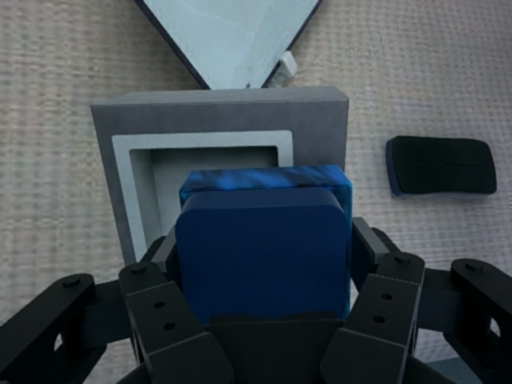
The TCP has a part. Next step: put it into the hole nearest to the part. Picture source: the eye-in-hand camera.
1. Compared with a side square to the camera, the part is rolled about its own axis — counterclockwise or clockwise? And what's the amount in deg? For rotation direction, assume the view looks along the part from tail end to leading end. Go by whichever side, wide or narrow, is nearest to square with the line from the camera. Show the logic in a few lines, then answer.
Across its leading end, its midline runs from (196, 235) to (341, 231)
Square to the camera, that would run from (196, 238) to (341, 228)
So it's rolled about 2° clockwise
So: Clockwise, 2°
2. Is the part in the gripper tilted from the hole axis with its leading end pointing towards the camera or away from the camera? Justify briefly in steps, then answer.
Leading end at (268, 233)
30 mm back along its center line: (271, 269)
If it were straight, that would be at (265, 272)
The difference has a component of 3.7 px towards the camera
At about 2.16 px/mm, that's 3.7 / 2.16 = 1.7 mm
Its tail end leans asin(1.7 / 30) = 3° that way, so its leading end points away from the camera
So: Away
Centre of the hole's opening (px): (211, 214)
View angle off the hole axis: 29°
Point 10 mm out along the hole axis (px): (207, 224)
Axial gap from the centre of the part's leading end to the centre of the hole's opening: 5.2 mm
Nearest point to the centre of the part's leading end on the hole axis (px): (209, 219)
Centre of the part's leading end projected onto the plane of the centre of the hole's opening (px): (269, 228)
